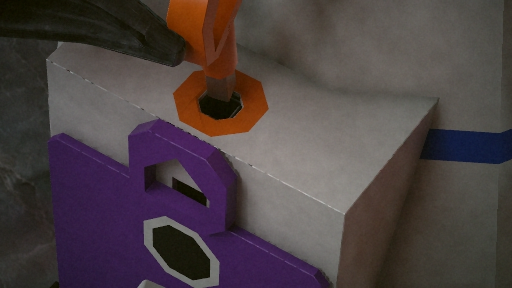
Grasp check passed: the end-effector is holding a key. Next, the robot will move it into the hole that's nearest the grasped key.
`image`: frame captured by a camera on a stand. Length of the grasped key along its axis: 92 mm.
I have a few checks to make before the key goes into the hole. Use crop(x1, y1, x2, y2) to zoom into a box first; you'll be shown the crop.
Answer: crop(160, 30, 280, 150)
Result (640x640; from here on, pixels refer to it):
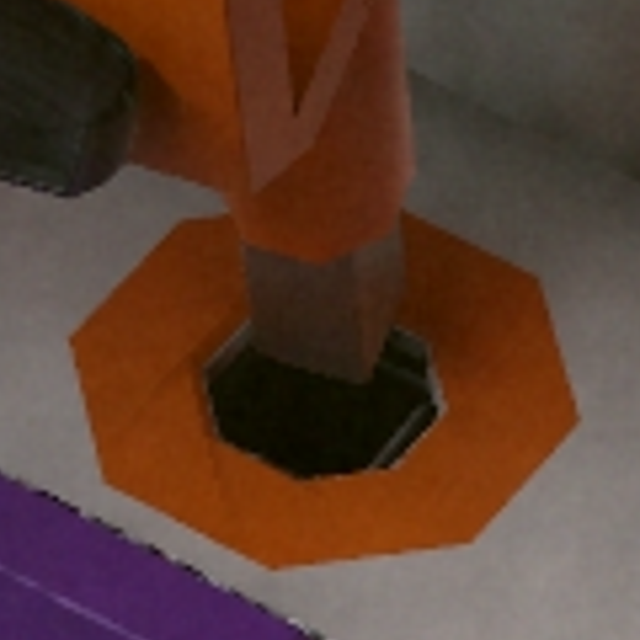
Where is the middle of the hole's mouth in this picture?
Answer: (323,379)
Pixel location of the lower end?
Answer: (333,338)
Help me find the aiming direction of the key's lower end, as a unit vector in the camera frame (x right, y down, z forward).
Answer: [0.04, 0.44, 0.90]
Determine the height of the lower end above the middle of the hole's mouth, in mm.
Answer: 2.4 mm
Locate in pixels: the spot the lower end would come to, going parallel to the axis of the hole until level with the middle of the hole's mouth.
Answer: (332,363)
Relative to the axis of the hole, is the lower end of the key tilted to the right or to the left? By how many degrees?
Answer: right, 4°
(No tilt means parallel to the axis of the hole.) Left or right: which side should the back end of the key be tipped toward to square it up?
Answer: Right
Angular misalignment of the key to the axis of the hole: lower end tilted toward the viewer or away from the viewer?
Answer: away
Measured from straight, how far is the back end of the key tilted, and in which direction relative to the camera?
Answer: 15°, toward the camera
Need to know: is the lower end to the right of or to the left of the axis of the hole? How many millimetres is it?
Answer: right, 0.5 mm
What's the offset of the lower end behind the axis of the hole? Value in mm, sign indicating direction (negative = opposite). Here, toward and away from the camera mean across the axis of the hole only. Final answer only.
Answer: +1.5
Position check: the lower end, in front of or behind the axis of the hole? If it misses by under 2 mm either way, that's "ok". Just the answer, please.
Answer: ok
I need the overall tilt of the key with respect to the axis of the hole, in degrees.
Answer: 16°
